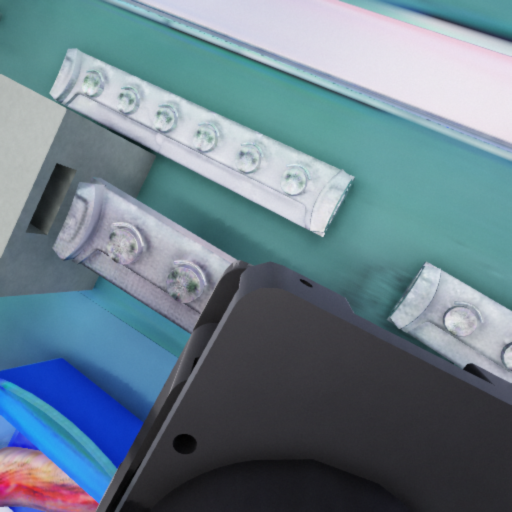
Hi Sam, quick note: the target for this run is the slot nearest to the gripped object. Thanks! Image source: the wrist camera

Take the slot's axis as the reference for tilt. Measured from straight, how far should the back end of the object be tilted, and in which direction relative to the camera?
8°, toward the camera

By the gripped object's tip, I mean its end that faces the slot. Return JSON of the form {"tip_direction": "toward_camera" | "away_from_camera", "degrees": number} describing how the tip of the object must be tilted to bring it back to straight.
{"tip_direction": "away_from_camera", "degrees": 8}

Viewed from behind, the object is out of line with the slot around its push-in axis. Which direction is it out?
Counterclockwise

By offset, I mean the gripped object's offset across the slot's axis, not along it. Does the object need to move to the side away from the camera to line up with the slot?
Yes

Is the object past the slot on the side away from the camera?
No

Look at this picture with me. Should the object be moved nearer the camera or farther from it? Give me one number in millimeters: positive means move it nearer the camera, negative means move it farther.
-19.4 mm
